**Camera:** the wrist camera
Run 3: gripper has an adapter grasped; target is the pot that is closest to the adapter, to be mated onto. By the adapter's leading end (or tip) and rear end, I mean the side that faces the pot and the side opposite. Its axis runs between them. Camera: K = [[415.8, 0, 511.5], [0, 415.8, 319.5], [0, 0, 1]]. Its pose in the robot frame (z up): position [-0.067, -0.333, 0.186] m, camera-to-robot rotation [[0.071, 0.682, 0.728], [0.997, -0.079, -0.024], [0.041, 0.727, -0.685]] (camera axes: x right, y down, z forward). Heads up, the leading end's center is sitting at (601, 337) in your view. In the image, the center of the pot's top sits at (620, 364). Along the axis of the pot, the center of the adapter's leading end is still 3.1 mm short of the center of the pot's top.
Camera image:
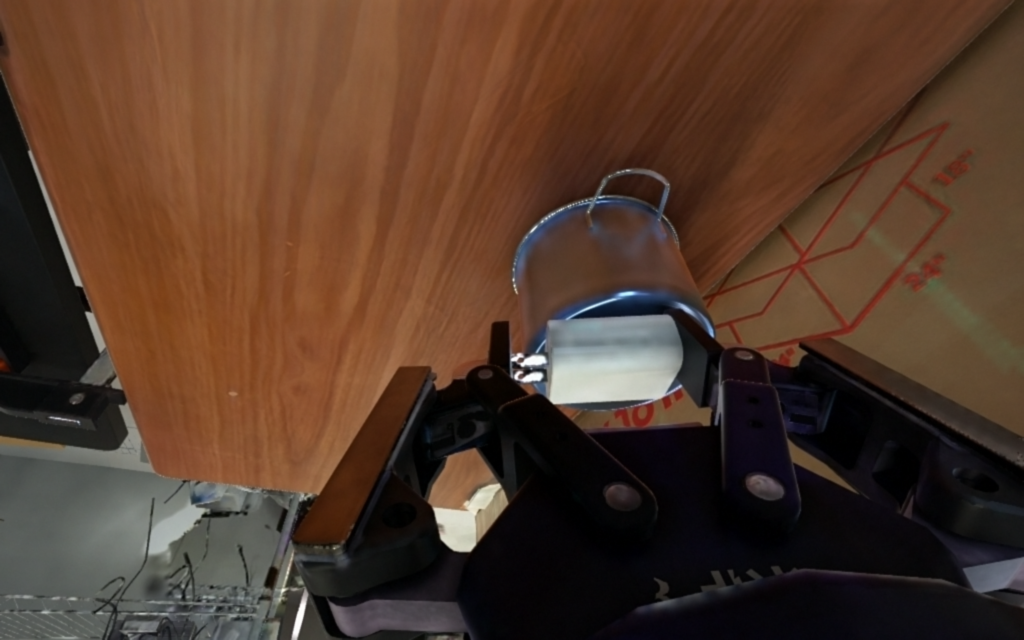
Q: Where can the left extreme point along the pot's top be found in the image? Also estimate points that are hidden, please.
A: (532, 384)
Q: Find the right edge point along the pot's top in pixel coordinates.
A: (717, 342)
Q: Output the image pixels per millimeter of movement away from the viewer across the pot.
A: 1.2
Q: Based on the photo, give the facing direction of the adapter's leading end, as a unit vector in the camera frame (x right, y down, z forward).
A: [-0.04, -0.80, 0.60]
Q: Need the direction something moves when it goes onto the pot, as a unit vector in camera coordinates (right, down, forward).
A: [-0.04, -0.73, 0.68]
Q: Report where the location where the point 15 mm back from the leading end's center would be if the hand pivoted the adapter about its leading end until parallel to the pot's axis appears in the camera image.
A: (608, 365)
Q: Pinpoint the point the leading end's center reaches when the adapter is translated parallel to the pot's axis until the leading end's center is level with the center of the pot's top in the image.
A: (600, 331)
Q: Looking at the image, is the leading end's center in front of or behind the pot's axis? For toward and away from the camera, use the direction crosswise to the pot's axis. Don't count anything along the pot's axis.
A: In front
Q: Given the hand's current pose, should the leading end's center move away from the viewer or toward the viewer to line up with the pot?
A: Away
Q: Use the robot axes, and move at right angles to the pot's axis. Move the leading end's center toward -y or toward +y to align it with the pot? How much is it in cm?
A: 1.18 cm +y
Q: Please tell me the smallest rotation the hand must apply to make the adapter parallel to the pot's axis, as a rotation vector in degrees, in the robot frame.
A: [0, -6, 0]
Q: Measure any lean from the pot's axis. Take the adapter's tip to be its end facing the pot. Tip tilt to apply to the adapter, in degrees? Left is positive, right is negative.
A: +2°
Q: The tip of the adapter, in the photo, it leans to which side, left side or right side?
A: right
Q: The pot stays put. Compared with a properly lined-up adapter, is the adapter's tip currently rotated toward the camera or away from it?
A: The tip is rotated 6° toward the camera.
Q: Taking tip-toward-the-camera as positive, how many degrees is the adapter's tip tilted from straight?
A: 6 degrees
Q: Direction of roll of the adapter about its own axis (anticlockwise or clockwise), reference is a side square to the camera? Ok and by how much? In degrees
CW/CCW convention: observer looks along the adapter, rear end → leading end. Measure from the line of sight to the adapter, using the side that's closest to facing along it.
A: 15° clockwise
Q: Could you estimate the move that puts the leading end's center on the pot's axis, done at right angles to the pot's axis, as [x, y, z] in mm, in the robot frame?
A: [24.8, 11.8, 0.0]
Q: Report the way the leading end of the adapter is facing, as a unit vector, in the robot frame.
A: [-0.11, 0.01, -0.99]
